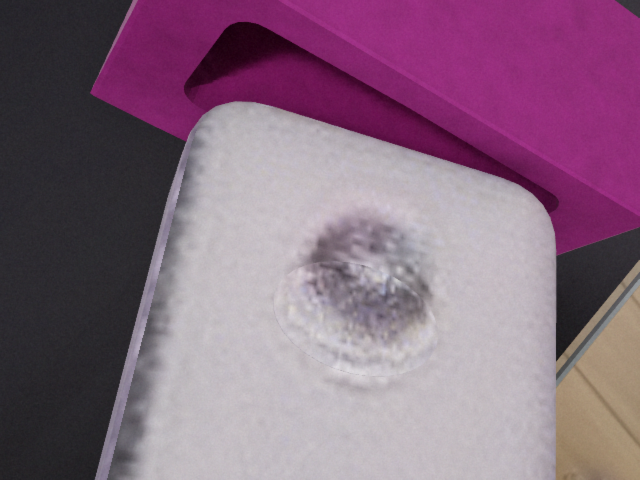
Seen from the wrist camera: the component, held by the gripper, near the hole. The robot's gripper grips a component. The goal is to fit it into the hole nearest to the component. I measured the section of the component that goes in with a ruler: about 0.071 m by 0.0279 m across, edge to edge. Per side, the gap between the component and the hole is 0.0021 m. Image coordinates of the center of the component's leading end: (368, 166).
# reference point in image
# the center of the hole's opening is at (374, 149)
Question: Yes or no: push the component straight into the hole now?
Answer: No. Swing the component's tail end 6° to the left, pivoting on its leading end. Twist it 11° clockwise, as seen from its tail end. Then slide it straight in.
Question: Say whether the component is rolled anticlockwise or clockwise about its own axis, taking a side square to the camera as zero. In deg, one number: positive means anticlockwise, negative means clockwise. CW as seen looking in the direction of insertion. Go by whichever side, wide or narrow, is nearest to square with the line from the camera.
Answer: -18
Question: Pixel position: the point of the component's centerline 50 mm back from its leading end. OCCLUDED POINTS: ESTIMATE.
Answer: (335, 422)
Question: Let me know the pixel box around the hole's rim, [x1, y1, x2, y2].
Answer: [175, 9, 573, 246]
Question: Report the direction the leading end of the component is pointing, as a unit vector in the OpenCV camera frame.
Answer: [0.14, -0.89, 0.42]
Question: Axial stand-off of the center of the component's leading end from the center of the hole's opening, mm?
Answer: 4 mm
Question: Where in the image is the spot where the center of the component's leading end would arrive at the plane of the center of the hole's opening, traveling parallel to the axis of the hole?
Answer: (373, 148)
